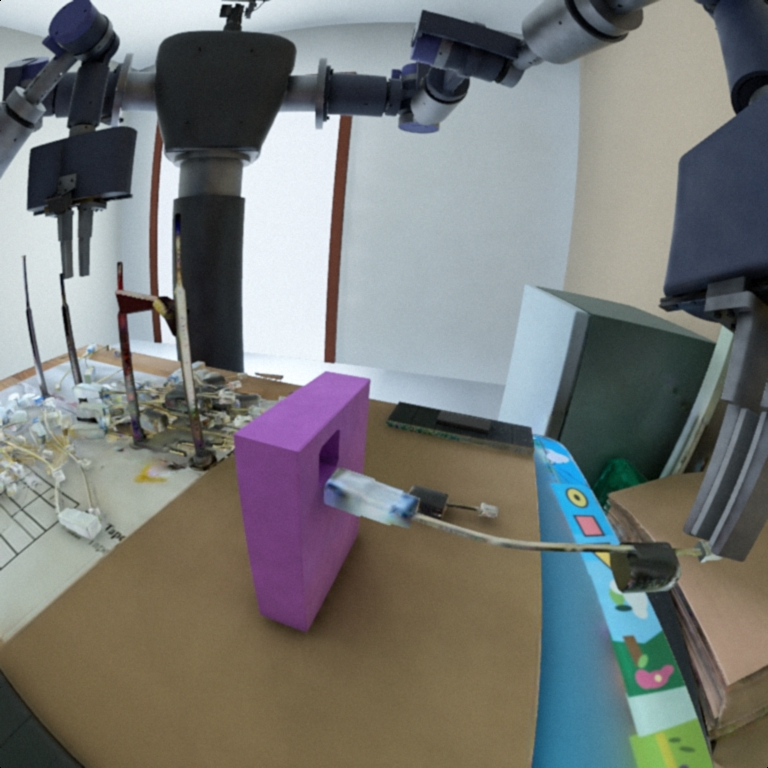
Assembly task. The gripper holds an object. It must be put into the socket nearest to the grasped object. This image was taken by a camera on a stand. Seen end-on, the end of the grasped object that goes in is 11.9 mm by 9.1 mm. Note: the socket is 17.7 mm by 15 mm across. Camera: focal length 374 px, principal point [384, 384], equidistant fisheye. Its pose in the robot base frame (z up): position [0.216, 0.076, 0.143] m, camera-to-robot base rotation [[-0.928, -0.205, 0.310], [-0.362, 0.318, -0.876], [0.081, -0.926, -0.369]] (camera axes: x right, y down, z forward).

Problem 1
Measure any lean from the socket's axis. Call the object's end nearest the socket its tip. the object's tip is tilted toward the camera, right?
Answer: no
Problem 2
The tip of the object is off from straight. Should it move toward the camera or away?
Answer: toward
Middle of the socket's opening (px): [329, 457]
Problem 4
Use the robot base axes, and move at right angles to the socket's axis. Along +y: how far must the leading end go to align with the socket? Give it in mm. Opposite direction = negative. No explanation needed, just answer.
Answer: -1.8
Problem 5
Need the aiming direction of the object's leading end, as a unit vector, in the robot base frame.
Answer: [1.00, 0.05, 0.03]
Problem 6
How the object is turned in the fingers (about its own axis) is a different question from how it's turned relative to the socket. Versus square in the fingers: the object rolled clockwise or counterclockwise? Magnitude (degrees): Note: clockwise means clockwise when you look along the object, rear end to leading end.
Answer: Counterclockwise, 22 degrees
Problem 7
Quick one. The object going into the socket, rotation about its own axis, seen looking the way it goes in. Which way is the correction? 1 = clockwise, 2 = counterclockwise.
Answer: 1
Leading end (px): [331, 484]
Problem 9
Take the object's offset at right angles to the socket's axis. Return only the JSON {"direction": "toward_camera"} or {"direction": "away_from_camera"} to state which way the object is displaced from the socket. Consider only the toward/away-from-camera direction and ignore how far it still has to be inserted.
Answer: {"direction": "away_from_camera"}
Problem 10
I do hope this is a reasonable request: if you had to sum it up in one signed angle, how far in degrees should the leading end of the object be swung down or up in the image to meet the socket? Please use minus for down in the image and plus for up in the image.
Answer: -4°
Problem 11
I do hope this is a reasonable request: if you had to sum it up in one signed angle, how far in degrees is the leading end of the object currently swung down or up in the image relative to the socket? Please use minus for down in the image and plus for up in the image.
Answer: +4°
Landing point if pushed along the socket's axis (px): [327, 483]
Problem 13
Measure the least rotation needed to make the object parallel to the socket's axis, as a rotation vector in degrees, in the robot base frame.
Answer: [0, 2, 4]
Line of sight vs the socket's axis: 72 degrees
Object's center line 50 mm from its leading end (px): [479, 527]
